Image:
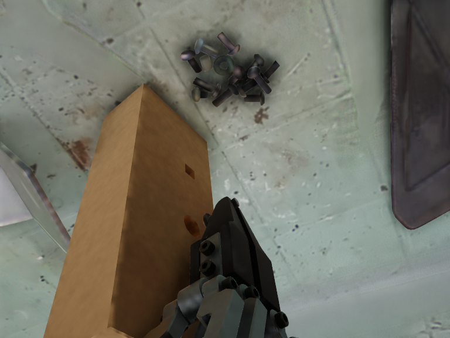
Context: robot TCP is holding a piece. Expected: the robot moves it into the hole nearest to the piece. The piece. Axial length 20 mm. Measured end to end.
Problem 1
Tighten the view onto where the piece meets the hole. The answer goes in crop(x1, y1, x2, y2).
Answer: crop(150, 170, 250, 270)
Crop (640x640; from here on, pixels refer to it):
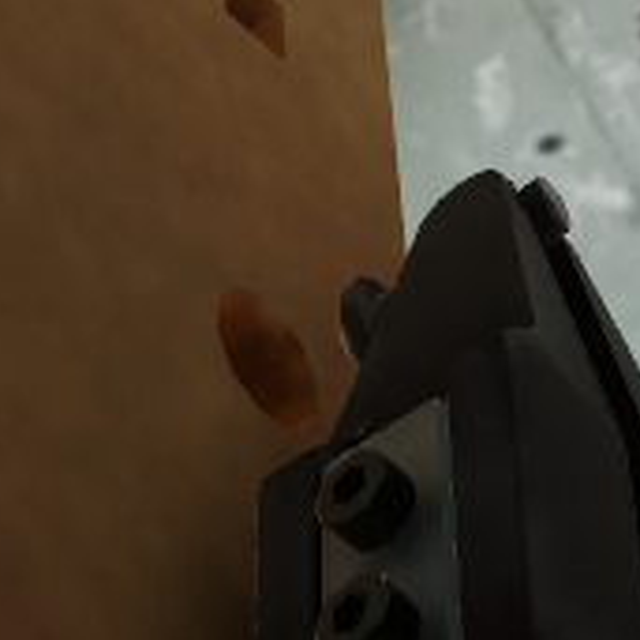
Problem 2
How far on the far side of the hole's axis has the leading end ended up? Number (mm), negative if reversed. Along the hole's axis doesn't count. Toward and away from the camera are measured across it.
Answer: 4
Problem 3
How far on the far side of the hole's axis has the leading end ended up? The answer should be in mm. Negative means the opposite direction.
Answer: 4
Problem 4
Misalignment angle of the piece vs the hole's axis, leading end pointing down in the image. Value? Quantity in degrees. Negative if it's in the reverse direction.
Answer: -0.2
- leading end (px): (361, 347)
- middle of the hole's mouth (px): (268, 357)
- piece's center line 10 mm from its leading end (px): (463, 282)
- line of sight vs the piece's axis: 64.1°
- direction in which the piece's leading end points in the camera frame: [-0.78, 0.53, 0.33]
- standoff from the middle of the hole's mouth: 5 mm
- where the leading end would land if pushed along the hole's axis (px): (311, 380)
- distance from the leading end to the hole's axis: 5 mm
